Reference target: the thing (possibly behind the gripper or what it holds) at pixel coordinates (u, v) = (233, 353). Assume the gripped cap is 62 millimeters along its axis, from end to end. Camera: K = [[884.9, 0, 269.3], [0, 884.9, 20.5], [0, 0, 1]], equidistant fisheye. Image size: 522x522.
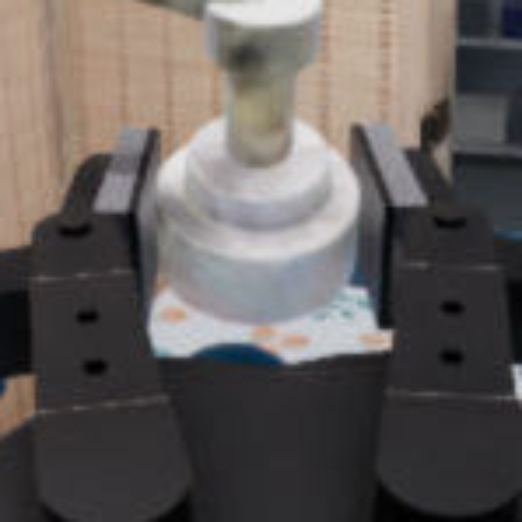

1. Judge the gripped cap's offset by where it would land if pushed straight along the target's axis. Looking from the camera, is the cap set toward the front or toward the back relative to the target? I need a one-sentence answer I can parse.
It is set toward the back.
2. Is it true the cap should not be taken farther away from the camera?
Yes
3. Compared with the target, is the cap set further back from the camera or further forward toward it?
Further back
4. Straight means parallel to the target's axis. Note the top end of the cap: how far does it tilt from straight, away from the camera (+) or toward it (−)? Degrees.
-20°
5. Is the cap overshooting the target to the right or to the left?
right
